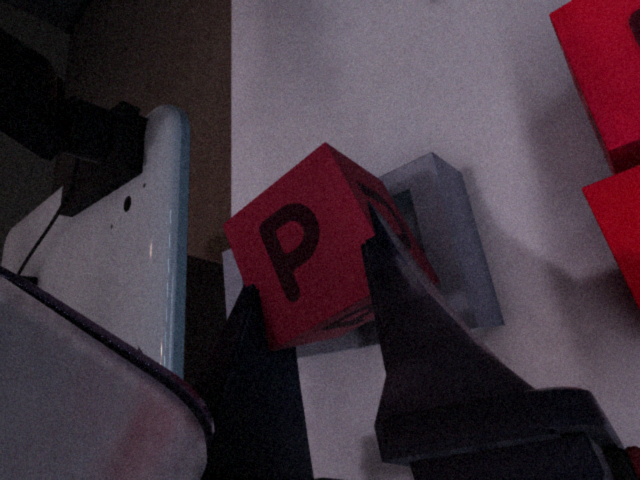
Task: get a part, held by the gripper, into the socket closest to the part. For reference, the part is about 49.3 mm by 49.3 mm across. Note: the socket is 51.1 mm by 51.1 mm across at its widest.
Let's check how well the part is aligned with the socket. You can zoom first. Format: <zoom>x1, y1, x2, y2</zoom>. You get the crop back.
<zoom>160, 110, 500, 450</zoom>
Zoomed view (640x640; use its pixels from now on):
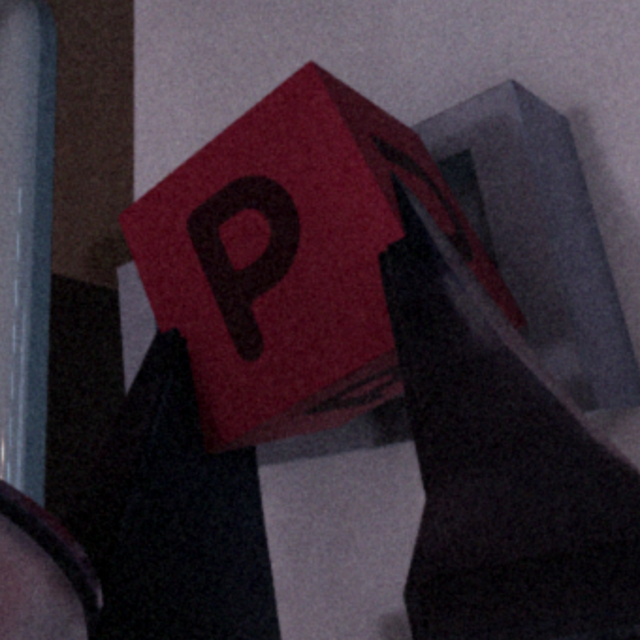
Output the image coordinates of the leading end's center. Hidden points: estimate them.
(378, 280)
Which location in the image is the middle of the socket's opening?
(398, 285)
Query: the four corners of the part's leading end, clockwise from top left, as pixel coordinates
(257, 245), (417, 132), (529, 324), (338, 427)
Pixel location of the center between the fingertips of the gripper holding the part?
(300, 241)
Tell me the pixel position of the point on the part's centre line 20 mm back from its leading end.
(337, 273)
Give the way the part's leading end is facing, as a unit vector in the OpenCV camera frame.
[0.51, 0.12, 0.85]
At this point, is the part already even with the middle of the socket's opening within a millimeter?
No
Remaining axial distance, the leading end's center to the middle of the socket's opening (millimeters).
9.3 mm
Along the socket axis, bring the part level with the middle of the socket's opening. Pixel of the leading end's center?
(400, 284)
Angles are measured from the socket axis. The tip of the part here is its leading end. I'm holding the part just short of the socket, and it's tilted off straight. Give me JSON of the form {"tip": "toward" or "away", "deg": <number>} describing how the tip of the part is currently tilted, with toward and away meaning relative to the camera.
{"tip": "away", "deg": 11}
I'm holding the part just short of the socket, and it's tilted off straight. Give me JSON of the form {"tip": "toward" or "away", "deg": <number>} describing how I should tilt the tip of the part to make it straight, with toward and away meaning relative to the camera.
{"tip": "toward", "deg": 11}
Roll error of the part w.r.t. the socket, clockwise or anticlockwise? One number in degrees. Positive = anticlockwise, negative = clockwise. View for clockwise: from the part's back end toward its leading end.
15
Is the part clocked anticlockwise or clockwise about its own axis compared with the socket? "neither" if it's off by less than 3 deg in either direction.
Anticlockwise
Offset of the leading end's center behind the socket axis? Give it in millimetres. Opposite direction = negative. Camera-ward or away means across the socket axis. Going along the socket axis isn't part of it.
-0.7
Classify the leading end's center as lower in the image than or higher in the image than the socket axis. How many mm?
Higher, 0.2 mm
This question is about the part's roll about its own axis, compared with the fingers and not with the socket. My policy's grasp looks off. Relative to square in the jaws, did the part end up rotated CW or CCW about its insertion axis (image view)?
CCW
